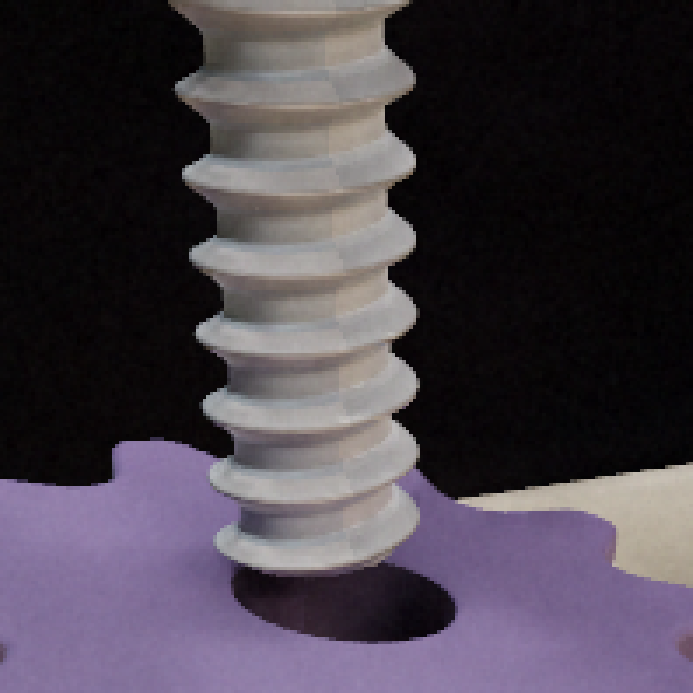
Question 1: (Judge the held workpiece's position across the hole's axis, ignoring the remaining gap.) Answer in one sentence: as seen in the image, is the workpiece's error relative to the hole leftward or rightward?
Its error is leftward.
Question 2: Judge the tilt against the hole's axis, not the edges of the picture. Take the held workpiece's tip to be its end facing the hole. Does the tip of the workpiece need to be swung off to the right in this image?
No.
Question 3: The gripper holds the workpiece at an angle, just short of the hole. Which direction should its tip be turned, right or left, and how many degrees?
Left, 4 degrees
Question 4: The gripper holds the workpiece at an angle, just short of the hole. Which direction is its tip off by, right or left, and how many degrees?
Right, 4 degrees
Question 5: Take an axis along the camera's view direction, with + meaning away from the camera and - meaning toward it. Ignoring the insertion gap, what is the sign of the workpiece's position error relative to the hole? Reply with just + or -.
+
